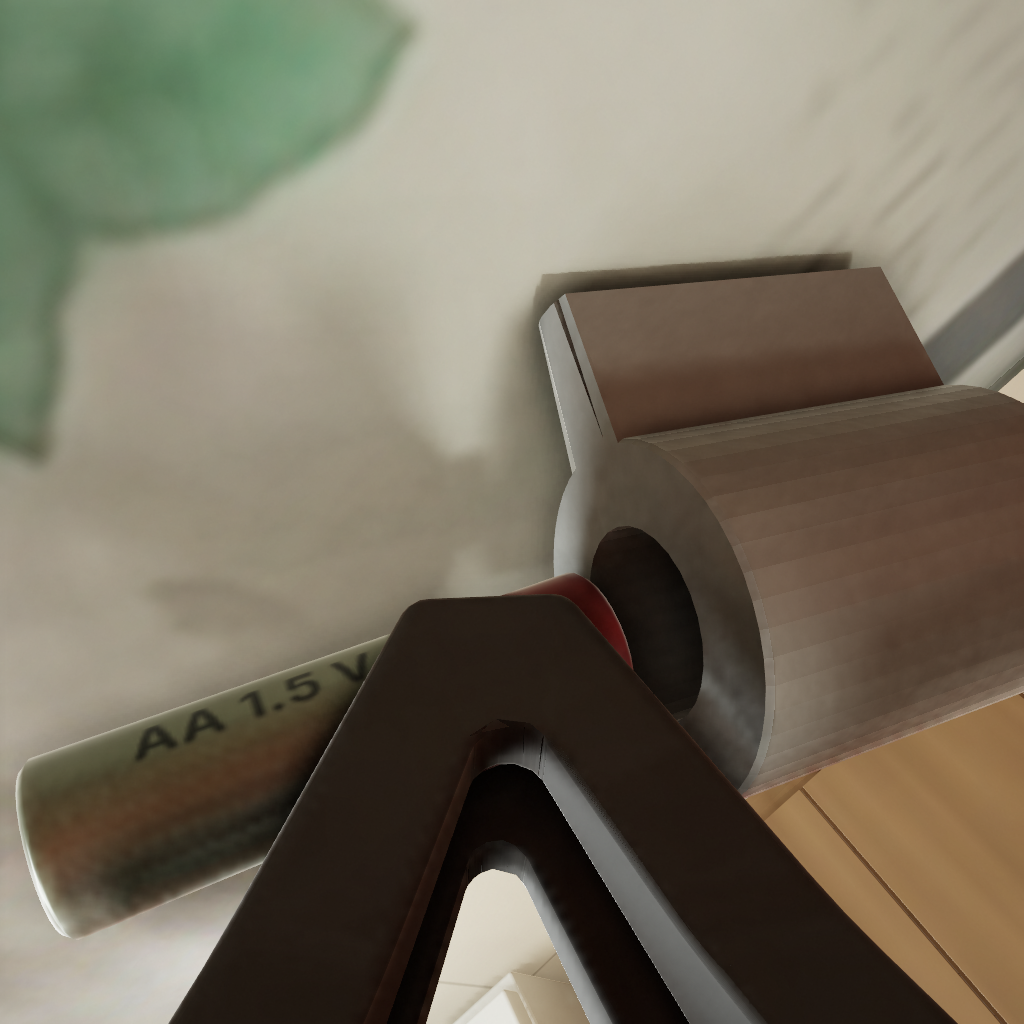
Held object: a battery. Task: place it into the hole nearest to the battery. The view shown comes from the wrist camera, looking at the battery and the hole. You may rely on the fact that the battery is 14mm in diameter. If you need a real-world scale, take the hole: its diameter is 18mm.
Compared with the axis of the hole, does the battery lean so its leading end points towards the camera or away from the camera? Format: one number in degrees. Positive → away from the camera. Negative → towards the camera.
-5

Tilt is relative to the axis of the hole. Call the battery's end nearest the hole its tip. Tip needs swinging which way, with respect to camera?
Away from the camera.

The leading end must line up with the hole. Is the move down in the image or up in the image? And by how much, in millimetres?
Up, 0.3 mm

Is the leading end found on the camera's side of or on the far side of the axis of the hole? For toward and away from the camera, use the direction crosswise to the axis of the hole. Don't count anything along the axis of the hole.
Far side
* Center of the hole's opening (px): (641,624)
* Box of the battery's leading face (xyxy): [573, 570, 647, 703]
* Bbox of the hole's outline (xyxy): [590, 526, 702, 723]
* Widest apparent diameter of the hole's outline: 204 px
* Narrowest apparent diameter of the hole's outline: 102 px
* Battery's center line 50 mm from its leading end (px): (45,851)
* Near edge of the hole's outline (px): (695,609)
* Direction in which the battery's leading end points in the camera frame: [0.90, -0.28, 0.34]

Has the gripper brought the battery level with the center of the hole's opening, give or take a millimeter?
Yes
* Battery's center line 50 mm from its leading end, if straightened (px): (22,794)
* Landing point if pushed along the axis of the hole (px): (613,635)
